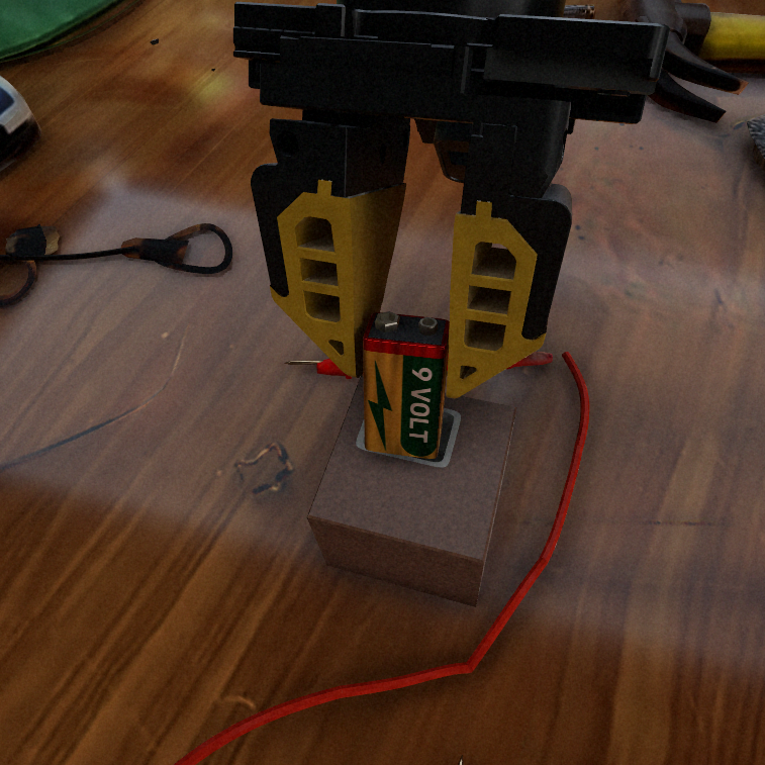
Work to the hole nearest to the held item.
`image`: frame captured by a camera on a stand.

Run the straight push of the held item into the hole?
Not yet. Swing the held item's back end 4.8° left and 16.1° towards the camera, pivoting on its lower end. Turn it 6.8° clockwise, as seen from its back end. Shift the held item 2.1 mm right and 5.8 mm away from the camera. Then push it straight in.

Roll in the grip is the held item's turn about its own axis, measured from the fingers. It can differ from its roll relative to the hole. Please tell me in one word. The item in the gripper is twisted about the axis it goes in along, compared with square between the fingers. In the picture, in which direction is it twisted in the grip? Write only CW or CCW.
CCW

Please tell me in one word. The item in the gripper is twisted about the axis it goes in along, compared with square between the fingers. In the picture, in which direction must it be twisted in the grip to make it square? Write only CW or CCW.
CW

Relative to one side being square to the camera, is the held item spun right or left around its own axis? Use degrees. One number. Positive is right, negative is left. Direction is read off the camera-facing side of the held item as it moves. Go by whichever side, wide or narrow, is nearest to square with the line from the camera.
-7.4

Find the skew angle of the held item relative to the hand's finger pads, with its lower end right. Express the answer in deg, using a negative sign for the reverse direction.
-0.1
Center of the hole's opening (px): [408, 429]
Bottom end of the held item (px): [403, 439]
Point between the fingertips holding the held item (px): [406, 381]
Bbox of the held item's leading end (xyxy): [363, 419, 442, 461]
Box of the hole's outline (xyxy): [360, 397, 455, 464]
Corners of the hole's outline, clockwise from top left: [377, 397], [455, 414], [442, 464], [360, 445]
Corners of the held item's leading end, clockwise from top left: [372, 419], [442, 428], [436, 461], [363, 451]
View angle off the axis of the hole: 30.4°
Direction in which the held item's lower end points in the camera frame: [-0.01, 0.78, 0.63]
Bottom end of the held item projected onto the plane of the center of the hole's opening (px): [403, 444]
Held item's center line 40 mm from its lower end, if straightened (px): [397, 371]
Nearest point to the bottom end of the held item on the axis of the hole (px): [408, 424]
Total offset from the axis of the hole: 6.1 mm
